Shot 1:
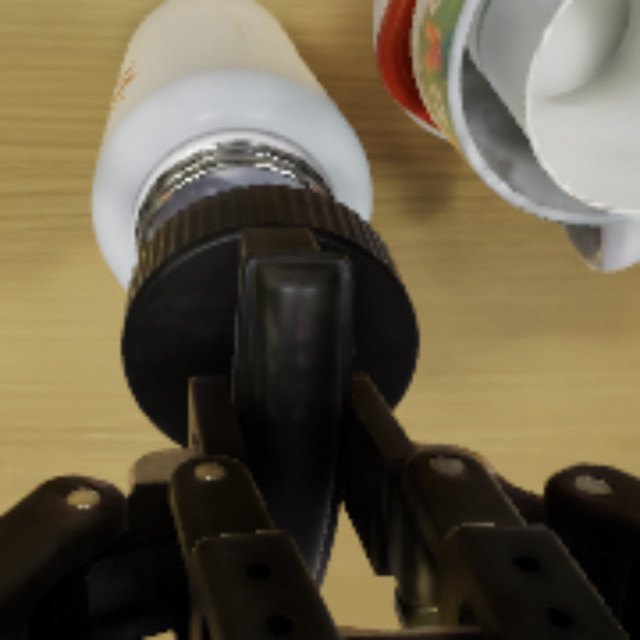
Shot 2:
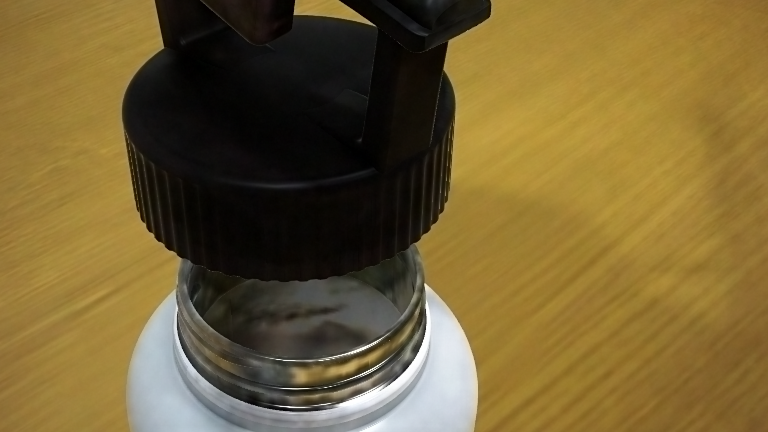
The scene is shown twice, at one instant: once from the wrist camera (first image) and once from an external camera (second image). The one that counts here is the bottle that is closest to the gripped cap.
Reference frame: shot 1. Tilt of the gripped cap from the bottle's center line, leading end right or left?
Right
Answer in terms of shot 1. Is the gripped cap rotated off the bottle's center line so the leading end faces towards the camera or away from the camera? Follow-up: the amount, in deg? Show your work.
If it were straight, the gripped cap would be seen about 28° from end-on
It's seen about 32° from end-on
Its rear end leans 32 - 28 = 4° away from the camera, so its leading end points towards the camera
Final answer: Towards, 4°
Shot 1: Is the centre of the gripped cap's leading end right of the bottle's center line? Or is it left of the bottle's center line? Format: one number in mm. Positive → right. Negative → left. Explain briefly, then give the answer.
Leading end at (261, 305), bottle at (240, 259)
Gap along the axis ≈ 28.6 mm
Pushed straight on, it lands at (251, 258)
Its miss has a component of 11.0 px right
Scale that way ≈ 3.55 px/mm
Offset = 11.0 / 3.55 = 3.1 mm
Final answer: 3.1
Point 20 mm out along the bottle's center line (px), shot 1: (246, 291)
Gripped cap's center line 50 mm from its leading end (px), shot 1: (280, 437)
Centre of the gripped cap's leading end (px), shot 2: (293, 181)
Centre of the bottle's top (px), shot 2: (302, 268)
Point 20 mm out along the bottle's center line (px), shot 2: (303, 204)
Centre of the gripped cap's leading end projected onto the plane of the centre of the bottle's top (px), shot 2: (293, 275)
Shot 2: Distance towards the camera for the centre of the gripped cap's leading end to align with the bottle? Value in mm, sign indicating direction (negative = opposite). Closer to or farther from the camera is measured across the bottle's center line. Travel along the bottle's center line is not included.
-2.3
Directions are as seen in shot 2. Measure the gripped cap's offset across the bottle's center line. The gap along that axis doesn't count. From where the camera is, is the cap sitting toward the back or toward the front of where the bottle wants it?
front
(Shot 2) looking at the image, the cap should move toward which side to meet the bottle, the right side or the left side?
the right side
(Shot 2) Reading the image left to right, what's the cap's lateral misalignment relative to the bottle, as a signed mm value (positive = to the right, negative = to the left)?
-2.1 mm
